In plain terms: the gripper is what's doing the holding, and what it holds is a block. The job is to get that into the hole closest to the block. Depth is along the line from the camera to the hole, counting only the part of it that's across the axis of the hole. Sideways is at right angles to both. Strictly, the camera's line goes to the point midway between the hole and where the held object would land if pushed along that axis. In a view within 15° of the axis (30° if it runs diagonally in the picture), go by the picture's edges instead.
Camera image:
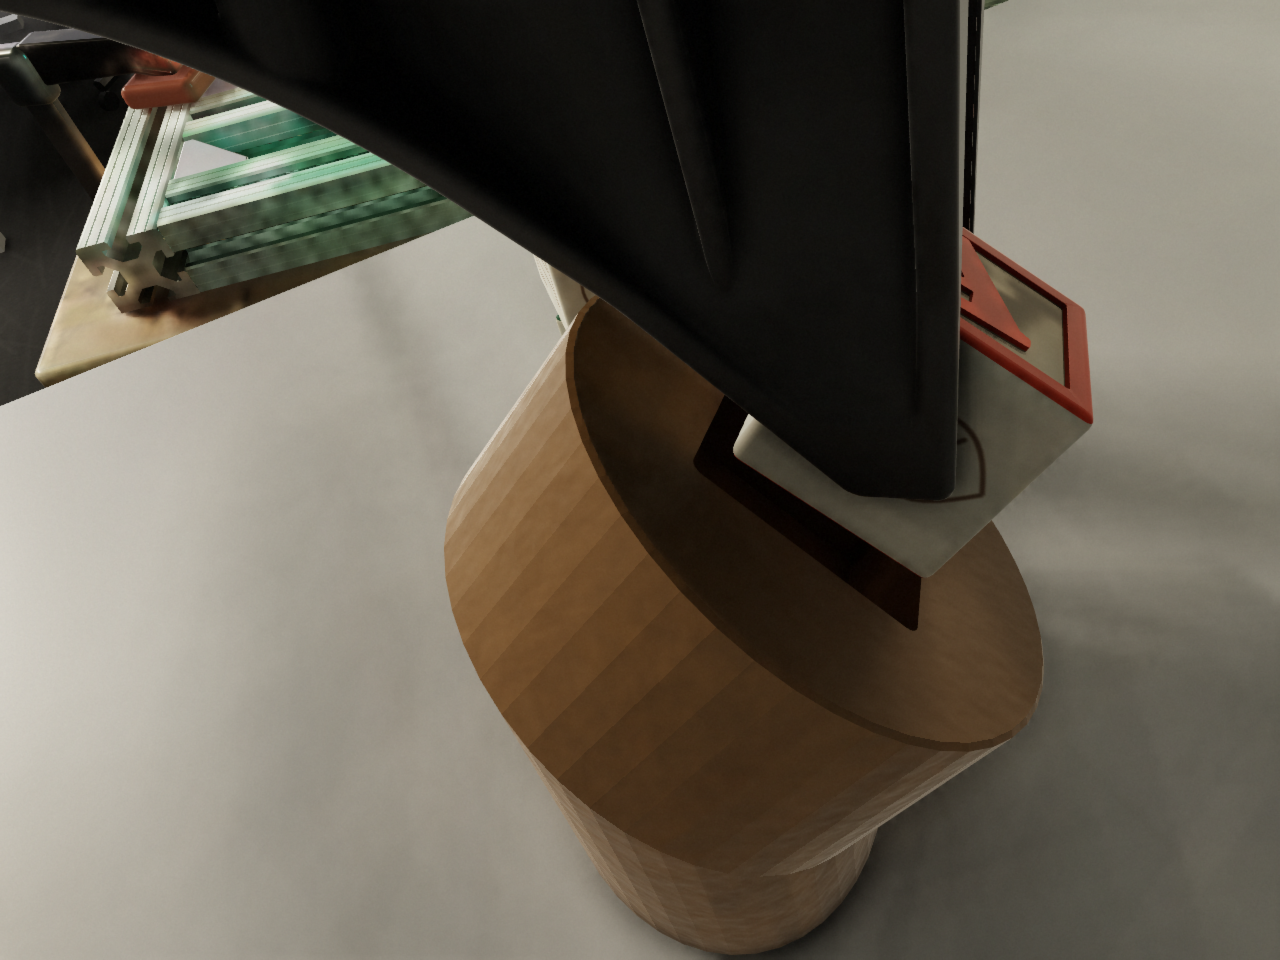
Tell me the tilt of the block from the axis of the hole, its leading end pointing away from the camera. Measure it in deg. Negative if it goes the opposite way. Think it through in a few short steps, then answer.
Leading end at (845, 458)
30 mm back along its center line: (990, 294)
If it were straight, that would be at (1006, 297)
The difference has a component of 6.5 px closer to the camera
At about 2.04 px/mm, that's 6.5 / 2.04 = 3.2 mm
Its tail end leans asin(3.2 / 30) = 6° that way, so its leading end points farther from the camera
Answer: 6

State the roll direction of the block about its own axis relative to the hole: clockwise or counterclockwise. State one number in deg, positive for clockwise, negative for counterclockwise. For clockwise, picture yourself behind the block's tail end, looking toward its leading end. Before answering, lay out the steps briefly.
Across its leading end, its midline runs from (752, 397) to (936, 517)
Matched to the hole, that would run from (753, 397) to (936, 518)
So it's rolled about 0°
Answer: 0

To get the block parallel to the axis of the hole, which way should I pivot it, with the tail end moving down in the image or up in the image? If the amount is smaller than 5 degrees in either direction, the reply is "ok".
ok

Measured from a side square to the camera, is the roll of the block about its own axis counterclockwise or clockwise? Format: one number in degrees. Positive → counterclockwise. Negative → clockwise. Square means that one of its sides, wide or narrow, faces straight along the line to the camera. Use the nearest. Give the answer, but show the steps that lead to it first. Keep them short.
Across its leading end, its midline runs from (752, 397) to (936, 517)
Square to the camera, that would run from (761, 386) to (931, 531)
So it's rolled about 14° counterclockwise
Answer: 14

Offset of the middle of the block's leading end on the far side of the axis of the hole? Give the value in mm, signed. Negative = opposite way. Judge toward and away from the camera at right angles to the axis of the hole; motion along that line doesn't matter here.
0.2
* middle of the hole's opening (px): (823, 481)
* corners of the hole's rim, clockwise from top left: (743, 352), (927, 493), (918, 636), (690, 465)
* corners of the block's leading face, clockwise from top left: (774, 347), (943, 458), (927, 586), (726, 457)
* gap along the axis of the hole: 4.8 mm
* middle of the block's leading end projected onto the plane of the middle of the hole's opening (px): (822, 480)
